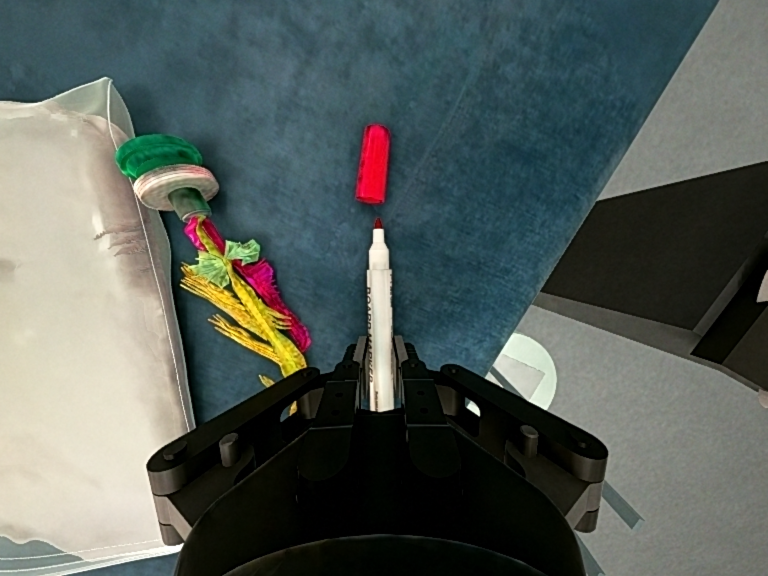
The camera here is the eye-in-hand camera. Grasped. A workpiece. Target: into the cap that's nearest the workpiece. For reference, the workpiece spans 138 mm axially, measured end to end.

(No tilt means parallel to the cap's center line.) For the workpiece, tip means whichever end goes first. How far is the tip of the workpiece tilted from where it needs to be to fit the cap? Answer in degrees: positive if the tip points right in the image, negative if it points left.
-7.9°

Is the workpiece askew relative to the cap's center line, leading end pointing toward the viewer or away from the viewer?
Away

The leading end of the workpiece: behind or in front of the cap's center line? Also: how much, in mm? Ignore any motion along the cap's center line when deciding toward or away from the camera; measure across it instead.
Can't tell exactly from this view: probably between 1.0 mm in front and 11.0 mm behind. I'd look again from closer, or from another side.
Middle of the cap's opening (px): (369, 200)
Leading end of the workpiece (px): (378, 218)
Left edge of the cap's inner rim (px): (359, 198)
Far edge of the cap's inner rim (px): (369, 202)
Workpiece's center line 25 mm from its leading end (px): (379, 258)
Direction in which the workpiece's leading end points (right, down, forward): [-0.02, -1.00, -0.09]
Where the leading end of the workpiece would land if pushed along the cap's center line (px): (380, 202)
